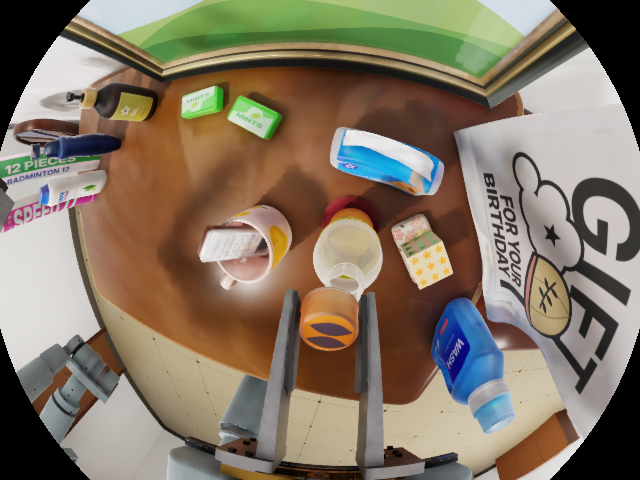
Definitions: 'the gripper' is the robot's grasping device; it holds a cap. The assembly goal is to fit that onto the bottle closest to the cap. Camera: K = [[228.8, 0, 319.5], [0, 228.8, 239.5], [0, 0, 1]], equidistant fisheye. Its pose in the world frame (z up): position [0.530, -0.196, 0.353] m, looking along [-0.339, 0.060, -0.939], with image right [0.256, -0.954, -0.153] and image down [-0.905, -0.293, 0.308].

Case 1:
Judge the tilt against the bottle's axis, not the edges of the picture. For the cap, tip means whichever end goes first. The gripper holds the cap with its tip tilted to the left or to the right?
The tip is tilted to the left.
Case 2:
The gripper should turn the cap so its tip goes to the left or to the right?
So the tip goes to the right.
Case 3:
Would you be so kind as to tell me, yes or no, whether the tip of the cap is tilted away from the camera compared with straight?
No
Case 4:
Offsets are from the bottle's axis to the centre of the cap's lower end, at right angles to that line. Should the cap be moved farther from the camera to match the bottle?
Yes
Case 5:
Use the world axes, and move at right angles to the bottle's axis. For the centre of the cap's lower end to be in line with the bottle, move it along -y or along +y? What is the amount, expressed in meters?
-y, 0.008 m
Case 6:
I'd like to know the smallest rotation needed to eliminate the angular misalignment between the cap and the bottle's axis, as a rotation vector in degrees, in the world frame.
[-6, 5, 0]
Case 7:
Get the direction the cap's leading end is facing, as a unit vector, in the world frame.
[0.08, 0.10, -0.99]
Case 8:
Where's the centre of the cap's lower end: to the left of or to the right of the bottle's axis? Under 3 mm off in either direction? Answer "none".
left
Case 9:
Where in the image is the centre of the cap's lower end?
(330, 309)
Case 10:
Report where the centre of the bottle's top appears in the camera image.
(343, 290)
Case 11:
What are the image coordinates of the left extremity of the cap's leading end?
(301, 305)
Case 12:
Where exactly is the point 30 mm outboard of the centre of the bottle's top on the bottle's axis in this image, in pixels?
(340, 315)
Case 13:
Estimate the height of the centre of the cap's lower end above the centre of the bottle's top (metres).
0.032 m
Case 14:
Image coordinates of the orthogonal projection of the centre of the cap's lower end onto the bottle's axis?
(340, 317)
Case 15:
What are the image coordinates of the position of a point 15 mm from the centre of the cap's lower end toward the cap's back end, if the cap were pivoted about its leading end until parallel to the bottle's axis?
(326, 324)
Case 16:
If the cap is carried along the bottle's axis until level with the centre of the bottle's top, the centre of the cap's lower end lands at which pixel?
(335, 283)
